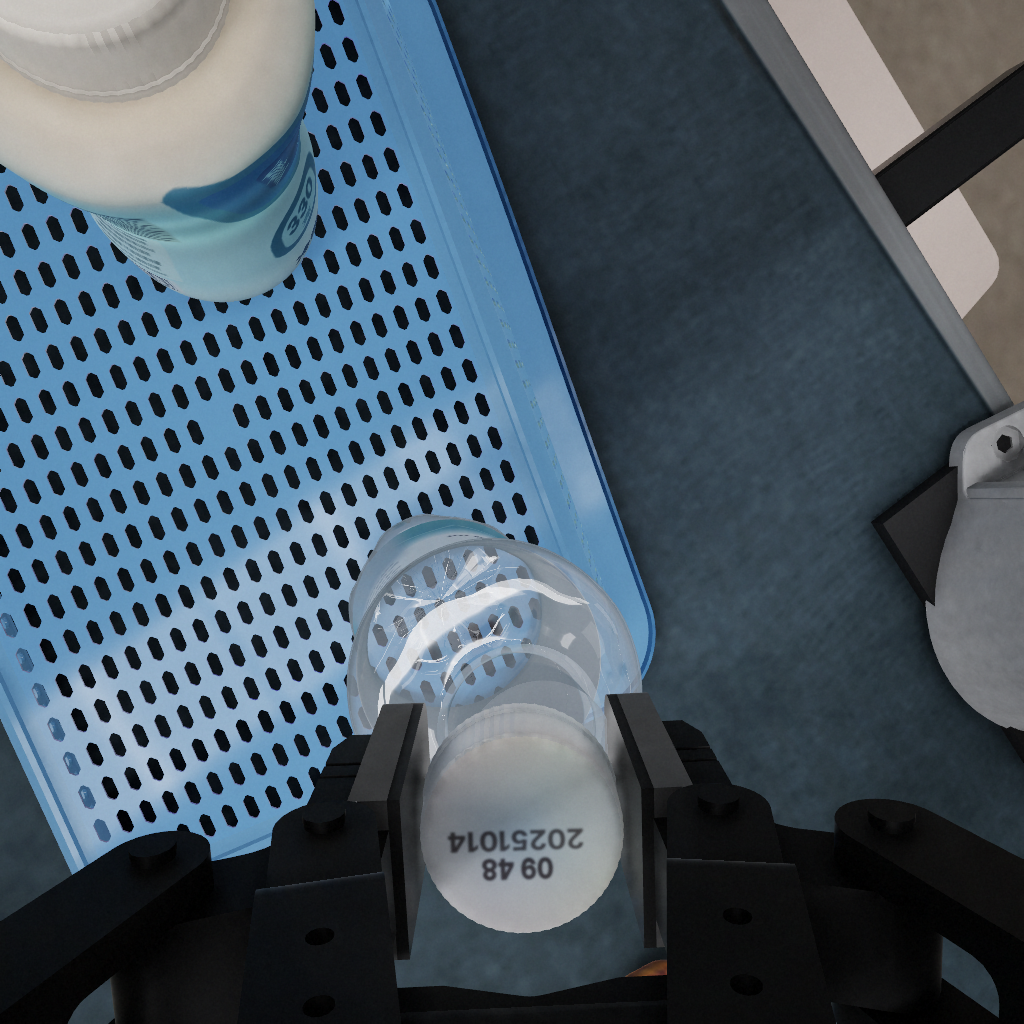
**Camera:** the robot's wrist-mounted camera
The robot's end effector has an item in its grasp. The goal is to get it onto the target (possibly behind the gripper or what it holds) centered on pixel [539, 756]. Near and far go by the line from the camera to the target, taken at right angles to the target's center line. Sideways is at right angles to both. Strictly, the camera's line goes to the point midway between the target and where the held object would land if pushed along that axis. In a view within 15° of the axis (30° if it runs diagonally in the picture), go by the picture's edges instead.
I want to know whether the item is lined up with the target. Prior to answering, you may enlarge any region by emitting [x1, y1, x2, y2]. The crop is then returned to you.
[320, 630, 680, 990]
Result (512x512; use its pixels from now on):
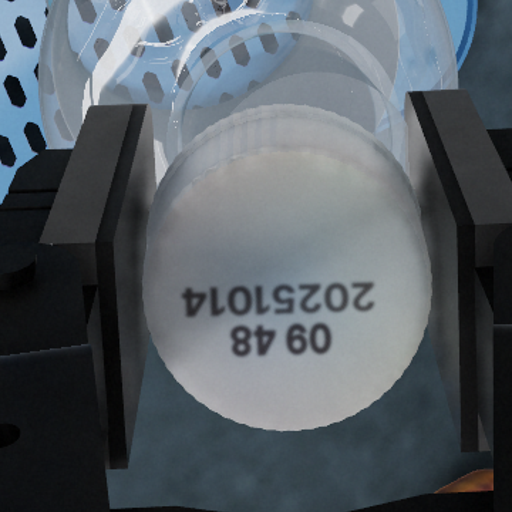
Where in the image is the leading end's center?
[285, 240]
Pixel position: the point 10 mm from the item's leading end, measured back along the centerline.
[286, 274]
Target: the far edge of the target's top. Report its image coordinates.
[364, 271]
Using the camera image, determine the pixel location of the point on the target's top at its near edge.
[260, 86]
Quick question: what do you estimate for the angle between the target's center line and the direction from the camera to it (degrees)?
22
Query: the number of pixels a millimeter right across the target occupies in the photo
8.9
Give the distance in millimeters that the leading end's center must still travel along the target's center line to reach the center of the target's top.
4.0 mm
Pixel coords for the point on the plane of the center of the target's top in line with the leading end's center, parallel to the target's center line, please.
[278, 227]
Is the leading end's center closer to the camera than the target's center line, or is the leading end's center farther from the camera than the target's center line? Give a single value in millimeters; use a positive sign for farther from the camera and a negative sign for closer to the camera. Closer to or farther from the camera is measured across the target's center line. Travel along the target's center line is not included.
2.7
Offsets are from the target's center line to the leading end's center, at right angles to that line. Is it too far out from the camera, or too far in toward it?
Too far out from the camera, 2.7 mm.
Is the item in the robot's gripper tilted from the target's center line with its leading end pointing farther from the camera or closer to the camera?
farther
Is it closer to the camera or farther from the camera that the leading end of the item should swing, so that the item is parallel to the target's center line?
closer
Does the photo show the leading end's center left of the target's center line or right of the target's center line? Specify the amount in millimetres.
5.9 mm left
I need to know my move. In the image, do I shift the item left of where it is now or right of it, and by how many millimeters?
Right of it, 5.9 mm
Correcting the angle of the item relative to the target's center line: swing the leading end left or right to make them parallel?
left
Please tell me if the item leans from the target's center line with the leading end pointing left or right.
right
